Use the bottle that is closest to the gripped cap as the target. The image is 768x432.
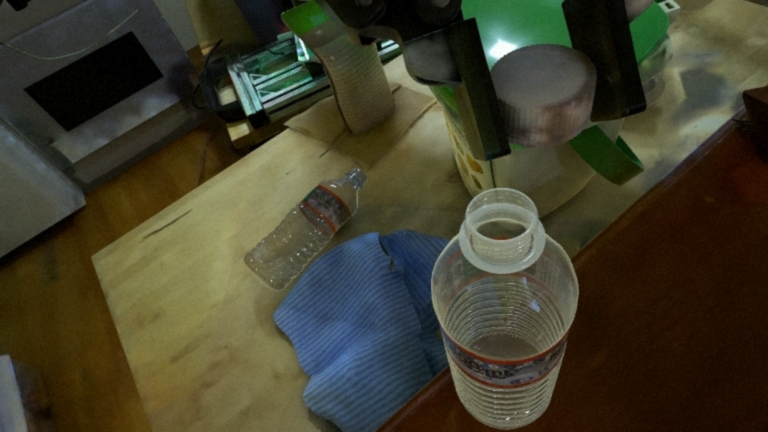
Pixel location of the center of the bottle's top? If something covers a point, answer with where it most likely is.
[500, 214]

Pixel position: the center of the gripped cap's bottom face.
[537, 113]

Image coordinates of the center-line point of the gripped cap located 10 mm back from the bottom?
[539, 87]

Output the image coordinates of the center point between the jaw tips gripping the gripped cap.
[554, 138]

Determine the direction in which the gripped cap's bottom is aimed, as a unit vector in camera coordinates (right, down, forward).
[0.21, 0.57, 0.79]

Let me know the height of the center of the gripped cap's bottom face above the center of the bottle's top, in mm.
34 mm

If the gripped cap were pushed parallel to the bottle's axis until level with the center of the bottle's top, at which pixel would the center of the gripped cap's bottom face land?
[532, 183]

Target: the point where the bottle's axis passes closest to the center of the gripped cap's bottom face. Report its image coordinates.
[500, 147]

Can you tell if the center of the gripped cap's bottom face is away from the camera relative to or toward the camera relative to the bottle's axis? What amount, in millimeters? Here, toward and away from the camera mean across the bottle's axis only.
away, 15 mm

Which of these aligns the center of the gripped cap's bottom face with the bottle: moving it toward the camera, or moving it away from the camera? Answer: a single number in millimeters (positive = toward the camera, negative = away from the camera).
15

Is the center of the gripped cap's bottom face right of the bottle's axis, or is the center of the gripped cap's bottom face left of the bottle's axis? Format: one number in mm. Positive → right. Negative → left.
10

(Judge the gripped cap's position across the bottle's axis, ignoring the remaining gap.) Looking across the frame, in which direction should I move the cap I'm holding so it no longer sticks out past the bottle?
To the left.

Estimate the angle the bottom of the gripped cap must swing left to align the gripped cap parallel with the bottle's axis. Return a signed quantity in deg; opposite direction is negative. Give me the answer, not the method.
0
